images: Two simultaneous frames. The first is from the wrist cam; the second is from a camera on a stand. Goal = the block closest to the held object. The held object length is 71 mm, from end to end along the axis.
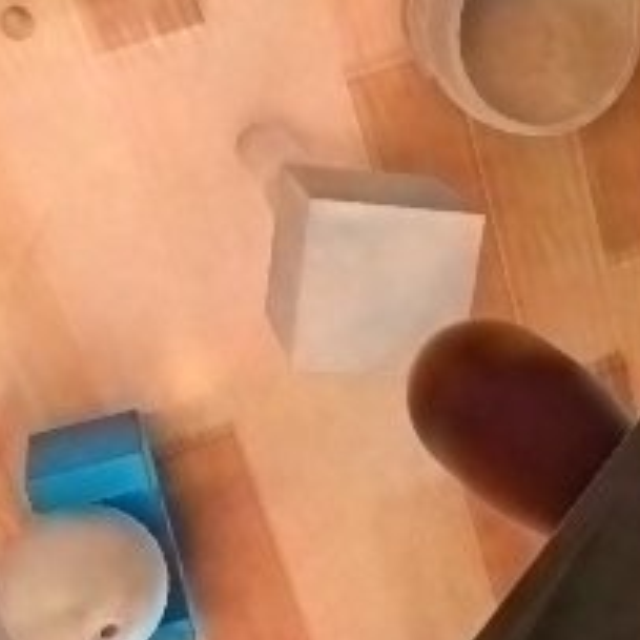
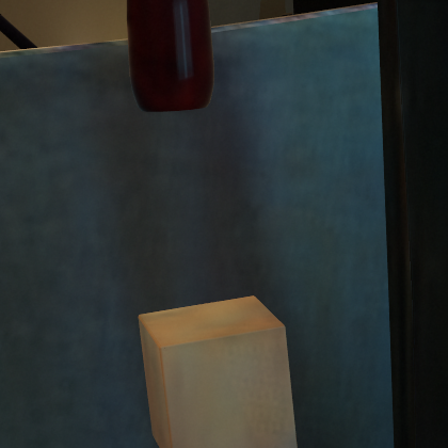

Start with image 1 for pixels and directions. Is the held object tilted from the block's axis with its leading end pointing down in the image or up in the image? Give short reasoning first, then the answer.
Leading end at x=466, y=380
30 mm back along its center line: x=570, y=466
If it were straight, that would be at x=551, y=484
The difference has a component of 15.8 px up in the image
At about 9.09 px/mm, that's 15.8 / 9.09 = 1.7 mm
Its rear end leans asin(1.7 / 30) = 3° that way, so its leading end points down in the image
=> Down
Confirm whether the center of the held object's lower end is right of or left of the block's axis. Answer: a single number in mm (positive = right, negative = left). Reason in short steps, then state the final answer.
Leading end at x=466, y=380, block at x=388, y=292
Gap along the axis ≈ 48.3 mm
Pushed straight on, it lands at x=378, y=273
Its miss has a component of 10.0 px left
Scale that way ≈ 6.22 px/mm
Offset = 10.0 / 6.22 = 1.6 mm
=> -1.6
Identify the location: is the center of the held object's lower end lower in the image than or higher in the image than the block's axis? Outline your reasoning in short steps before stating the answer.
Leading end at x=466, y=380, block at x=388, y=292
Gap along the axis ≈ 48.3 mm
Pushed straight on, it lands at x=378, y=273
Its miss has a component of 19.4 px up in the image
Scale that way ≈ 6.13 px/mm
Offset = 19.4 / 6.13 = 3.2 mm
=> Higher
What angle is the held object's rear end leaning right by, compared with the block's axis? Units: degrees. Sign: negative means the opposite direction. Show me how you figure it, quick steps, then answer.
Leading end at x=466, y=380
30 mm back along its center line: x=570, y=466
If it were straight, that would be at x=551, y=484
The difference has a component of 19.1 px right
At about 9.5 px/mm, that's 19.1 / 9.5 = 2.0 mm
Its rear end leans asin(2.0 / 30) = 4° that way, so its leading end points left
=> 4
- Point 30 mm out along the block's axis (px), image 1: x=438, y=354
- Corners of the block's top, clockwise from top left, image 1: x=309, y=196, x=488, y=213, x=460, y=379, x=289, y=370
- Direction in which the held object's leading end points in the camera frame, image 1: [-0.33, -0.30, 0.90]
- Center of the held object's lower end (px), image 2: x=174, y=108
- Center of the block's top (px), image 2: x=209, y=319
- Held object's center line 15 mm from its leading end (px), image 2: x=169, y=40
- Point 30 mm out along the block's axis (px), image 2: x=195, y=190
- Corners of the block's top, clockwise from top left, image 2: x=136, y=313, x=255, y=294, x=286, y=325, x=158, y=347
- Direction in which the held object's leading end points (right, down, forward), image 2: [0.06, 0.99, 0.16]
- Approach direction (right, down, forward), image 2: [0.10, 0.97, 0.24]
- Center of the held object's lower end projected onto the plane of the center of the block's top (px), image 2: x=197, y=317
